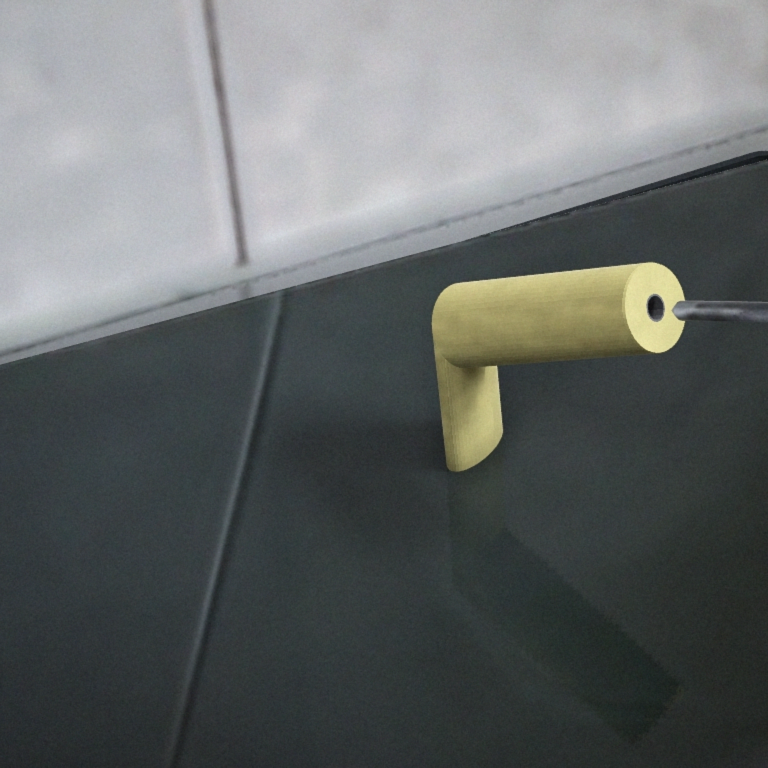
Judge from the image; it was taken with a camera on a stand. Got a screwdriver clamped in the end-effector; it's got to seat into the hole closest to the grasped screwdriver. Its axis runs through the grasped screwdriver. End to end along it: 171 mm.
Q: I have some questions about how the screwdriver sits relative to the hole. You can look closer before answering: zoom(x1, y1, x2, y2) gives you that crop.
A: zoom(478, 150, 768, 440)
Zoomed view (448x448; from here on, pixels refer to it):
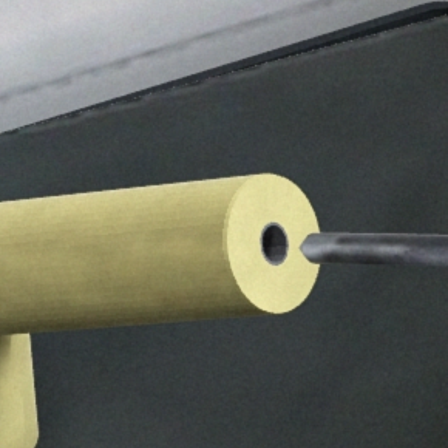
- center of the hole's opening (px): (274, 243)
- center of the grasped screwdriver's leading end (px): (298, 247)
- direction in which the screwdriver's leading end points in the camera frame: [-0.56, -0.02, 0.83]
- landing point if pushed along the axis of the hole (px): (235, 253)
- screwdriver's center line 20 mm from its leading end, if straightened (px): (422, 236)
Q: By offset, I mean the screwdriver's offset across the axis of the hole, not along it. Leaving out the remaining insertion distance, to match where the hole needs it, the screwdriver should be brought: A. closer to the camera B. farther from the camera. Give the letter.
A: B
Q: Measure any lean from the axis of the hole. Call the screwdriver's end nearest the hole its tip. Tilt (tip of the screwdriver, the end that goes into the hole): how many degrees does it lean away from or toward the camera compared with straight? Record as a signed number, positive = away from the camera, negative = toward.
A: 8.5°
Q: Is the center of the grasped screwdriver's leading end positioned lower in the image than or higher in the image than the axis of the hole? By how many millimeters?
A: lower, 0.8 mm
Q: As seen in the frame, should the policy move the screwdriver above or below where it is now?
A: Above
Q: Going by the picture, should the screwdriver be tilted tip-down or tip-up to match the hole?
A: tip-down
